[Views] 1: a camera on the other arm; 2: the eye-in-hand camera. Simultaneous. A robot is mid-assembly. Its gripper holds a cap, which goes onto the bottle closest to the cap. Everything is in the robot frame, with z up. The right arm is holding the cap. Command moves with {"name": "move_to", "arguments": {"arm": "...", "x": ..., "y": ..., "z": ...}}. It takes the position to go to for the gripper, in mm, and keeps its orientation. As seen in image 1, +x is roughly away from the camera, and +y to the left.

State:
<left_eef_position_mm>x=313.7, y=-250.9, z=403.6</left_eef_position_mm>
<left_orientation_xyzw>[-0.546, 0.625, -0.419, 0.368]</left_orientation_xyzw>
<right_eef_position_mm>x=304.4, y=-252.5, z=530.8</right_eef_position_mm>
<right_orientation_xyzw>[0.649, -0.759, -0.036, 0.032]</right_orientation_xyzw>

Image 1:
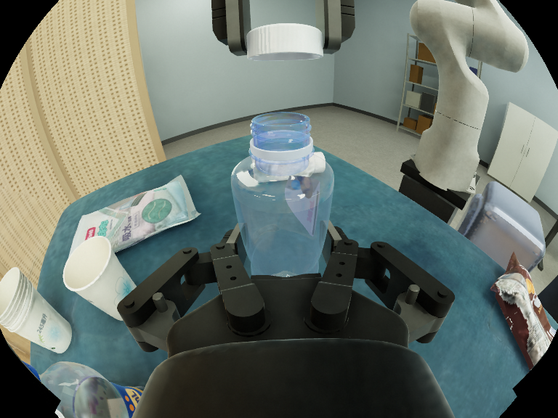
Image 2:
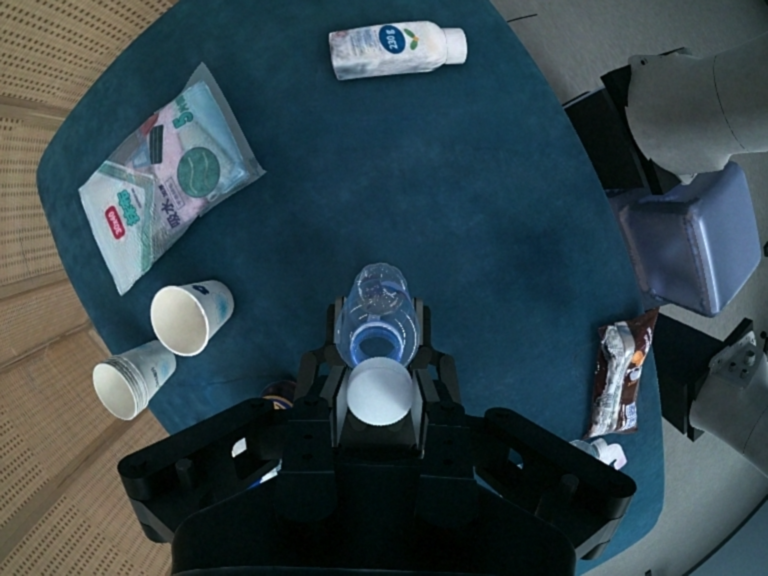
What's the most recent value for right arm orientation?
[0.649, -0.759, -0.036, 0.032]
